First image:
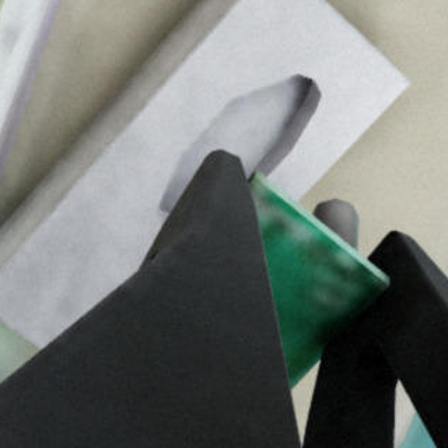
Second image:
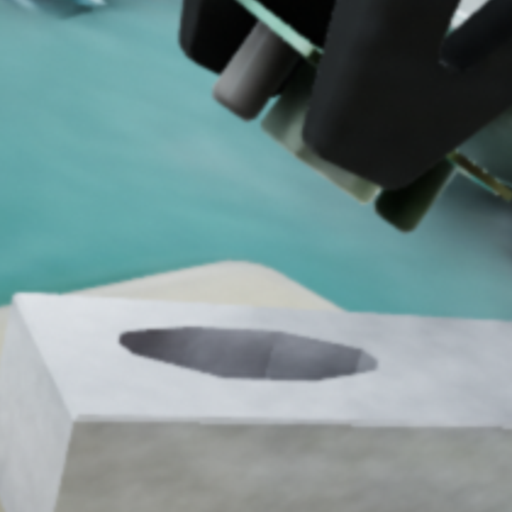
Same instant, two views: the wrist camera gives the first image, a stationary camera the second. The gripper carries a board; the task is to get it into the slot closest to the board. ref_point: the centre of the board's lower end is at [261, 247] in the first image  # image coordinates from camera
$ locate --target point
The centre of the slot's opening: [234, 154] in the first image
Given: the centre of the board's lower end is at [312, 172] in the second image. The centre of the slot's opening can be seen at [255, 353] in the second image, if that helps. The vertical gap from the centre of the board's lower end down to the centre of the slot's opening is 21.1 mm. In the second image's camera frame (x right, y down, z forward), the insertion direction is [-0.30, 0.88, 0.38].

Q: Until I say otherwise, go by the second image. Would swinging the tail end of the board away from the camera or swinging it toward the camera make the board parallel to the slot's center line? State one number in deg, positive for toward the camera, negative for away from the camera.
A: +20
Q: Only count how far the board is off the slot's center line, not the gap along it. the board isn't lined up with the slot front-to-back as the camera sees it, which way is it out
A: back, away from the camera
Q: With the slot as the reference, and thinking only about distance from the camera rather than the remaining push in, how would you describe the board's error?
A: Further from the camera than the target
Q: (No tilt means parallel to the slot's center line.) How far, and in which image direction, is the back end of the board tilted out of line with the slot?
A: 19° to the right
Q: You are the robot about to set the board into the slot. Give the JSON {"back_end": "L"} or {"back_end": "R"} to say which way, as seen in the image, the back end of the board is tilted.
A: {"back_end": "R"}
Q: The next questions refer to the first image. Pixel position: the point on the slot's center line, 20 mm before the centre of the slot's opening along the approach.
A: [252, 204]
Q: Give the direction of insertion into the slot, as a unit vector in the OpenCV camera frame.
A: [-0.11, -0.41, 0.91]
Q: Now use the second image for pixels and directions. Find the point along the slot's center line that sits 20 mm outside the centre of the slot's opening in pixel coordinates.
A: [296, 195]
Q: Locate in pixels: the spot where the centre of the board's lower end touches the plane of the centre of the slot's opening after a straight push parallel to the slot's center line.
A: [269, 336]
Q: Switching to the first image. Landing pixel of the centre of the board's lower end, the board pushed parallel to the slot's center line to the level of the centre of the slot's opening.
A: [241, 189]
